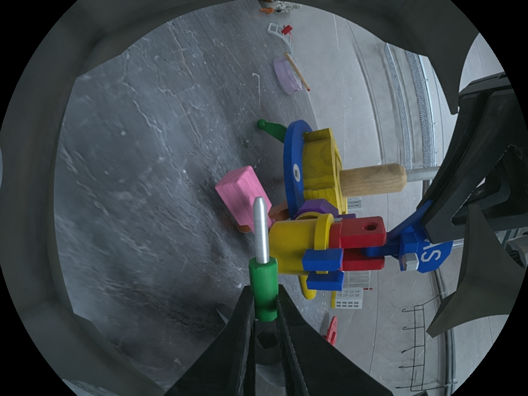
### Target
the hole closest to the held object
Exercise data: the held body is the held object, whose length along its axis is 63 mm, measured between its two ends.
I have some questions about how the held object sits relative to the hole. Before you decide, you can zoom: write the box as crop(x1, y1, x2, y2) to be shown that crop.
crop(170, 230, 330, 390)
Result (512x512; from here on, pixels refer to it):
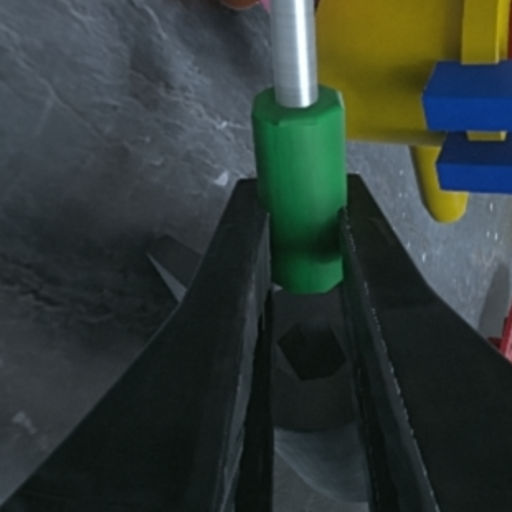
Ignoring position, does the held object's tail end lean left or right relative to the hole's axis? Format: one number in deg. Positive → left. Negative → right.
-14
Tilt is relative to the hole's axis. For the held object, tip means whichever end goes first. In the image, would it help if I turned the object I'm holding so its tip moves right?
Yes
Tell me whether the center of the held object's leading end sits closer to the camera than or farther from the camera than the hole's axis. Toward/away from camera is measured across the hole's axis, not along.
Closer
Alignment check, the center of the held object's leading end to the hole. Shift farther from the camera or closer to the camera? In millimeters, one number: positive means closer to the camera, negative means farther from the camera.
-3.4
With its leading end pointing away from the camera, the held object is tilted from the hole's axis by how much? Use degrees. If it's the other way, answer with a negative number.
-4
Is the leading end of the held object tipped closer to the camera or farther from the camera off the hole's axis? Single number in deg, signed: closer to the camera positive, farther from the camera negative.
4
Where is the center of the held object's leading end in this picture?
(307, 271)
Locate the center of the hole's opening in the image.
(313, 348)
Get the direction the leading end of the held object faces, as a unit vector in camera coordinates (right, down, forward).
[0.05, 0.99, 0.13]
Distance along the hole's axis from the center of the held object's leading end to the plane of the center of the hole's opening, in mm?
27.8 mm
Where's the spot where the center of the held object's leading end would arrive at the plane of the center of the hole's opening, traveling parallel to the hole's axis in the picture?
(343, 349)
